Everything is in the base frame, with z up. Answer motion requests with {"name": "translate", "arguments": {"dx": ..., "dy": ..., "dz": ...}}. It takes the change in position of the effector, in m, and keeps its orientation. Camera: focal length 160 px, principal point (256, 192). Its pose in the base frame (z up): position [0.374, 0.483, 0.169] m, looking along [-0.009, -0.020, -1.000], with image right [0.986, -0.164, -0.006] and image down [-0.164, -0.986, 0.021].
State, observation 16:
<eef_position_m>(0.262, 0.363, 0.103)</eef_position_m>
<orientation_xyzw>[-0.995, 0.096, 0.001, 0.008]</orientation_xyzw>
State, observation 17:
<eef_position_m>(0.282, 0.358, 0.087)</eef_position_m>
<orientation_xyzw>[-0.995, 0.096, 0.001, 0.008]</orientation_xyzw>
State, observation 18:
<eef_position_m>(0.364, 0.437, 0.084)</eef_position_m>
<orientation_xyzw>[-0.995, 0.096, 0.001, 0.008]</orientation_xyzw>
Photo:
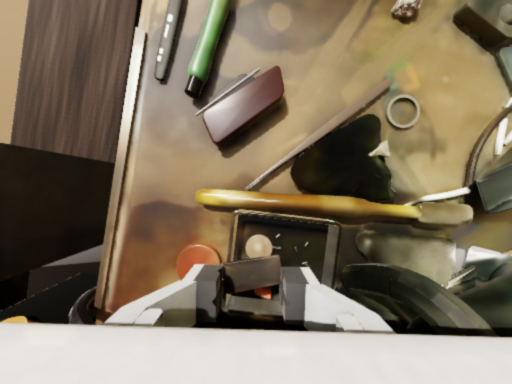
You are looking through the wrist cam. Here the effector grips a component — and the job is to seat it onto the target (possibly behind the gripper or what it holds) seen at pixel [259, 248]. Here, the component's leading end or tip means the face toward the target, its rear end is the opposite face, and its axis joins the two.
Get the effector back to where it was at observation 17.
{"name": "translate", "arguments": {"dx": -0.082, "dy": -0.079, "dz": 0.003}}

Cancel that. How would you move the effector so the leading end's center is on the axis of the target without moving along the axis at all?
{"name": "translate", "arguments": {"dx": 0.004, "dy": -0.001, "dz": 0.000}}

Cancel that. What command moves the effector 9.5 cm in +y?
{"name": "translate", "arguments": {"dx": 0.000, "dy": 0.095, "dz": 0.000}}
